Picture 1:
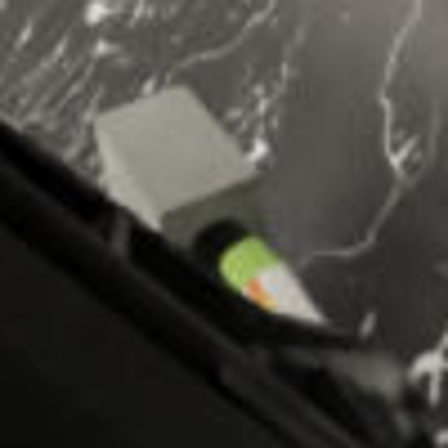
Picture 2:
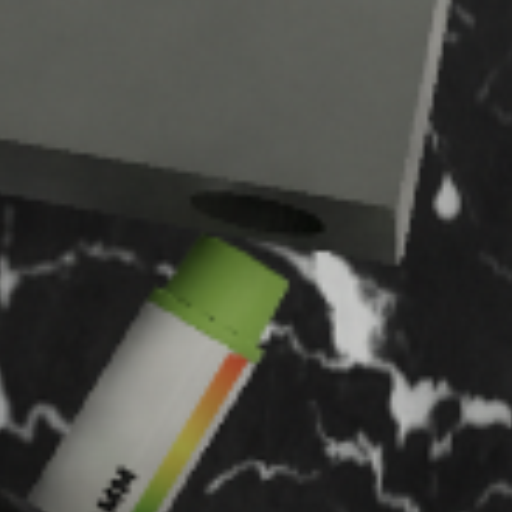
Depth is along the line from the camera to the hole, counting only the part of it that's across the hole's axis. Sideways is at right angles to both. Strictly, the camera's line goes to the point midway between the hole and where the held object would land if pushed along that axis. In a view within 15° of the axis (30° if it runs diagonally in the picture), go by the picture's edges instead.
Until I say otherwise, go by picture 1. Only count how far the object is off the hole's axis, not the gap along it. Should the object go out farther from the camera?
No
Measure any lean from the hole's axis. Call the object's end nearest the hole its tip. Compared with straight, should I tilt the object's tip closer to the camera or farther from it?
Farther from the camera.
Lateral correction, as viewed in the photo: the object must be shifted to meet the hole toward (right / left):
Left
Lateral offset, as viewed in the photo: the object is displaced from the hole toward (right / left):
Right
